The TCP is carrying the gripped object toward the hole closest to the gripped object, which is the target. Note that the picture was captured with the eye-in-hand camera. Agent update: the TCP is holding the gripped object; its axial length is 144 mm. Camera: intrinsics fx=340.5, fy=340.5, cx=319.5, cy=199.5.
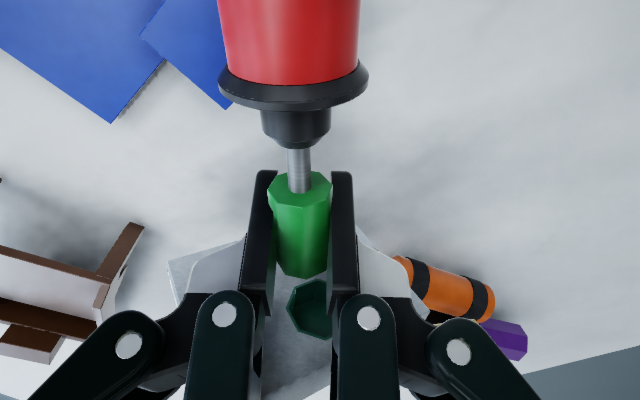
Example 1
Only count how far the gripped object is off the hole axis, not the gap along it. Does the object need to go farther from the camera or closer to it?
Closer to the camera, by 4.6 mm.
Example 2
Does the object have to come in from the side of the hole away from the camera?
Yes
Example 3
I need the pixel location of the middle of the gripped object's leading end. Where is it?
(303, 258)
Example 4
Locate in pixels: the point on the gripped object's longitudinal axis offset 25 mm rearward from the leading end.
(300, 195)
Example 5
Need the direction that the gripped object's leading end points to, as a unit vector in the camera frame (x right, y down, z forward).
[0.01, 0.78, 0.63]
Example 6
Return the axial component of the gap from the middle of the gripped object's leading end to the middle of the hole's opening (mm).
17.3
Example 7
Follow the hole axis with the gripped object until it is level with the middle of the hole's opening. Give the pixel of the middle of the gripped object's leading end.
(299, 291)
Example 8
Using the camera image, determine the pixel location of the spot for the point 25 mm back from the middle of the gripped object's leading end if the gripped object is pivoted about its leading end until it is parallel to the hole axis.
(313, 196)
